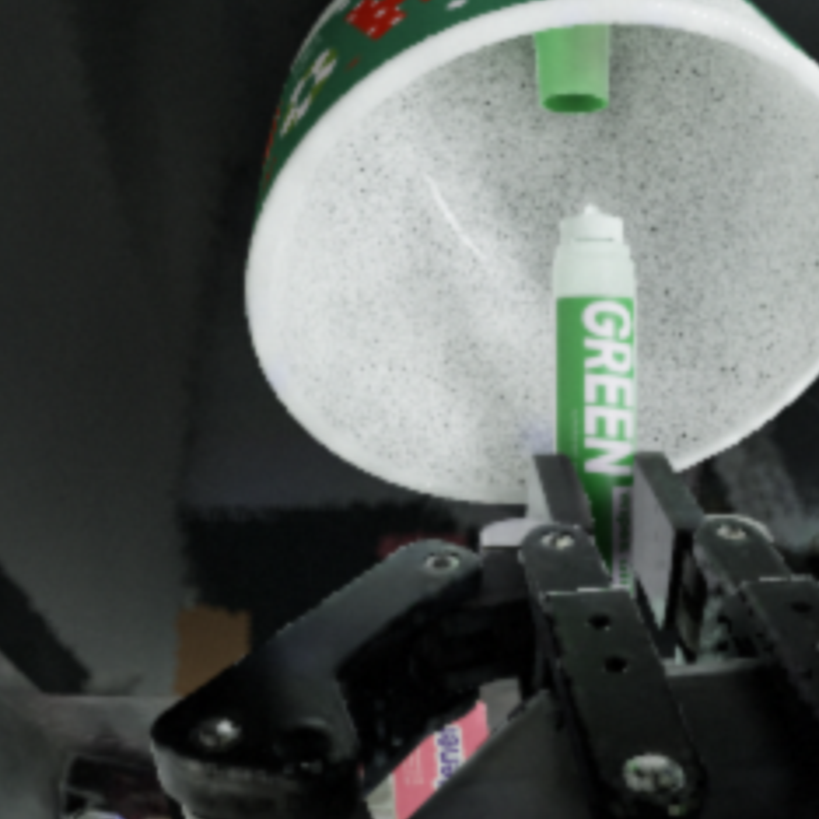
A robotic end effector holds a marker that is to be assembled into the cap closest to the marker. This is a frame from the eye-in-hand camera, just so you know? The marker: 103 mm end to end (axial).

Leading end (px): [591, 205]
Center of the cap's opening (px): [573, 103]
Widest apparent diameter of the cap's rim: 63 px
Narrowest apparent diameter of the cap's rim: 20 px
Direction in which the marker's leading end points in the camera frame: [0.00, -1.00, 0.02]
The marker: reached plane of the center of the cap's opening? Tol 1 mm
No
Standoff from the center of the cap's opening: 25 mm
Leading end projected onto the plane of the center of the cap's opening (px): [589, 97]
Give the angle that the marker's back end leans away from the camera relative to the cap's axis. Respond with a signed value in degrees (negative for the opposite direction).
-2
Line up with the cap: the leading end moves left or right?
Left
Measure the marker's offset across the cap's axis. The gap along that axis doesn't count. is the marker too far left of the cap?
no
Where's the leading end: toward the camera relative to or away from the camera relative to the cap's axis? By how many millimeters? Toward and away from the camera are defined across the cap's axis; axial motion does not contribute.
Unclear from this view: probably between 13 mm toward and 2 mm toward. I'd look again from closer, or from another side.
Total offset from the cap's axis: 5 mm
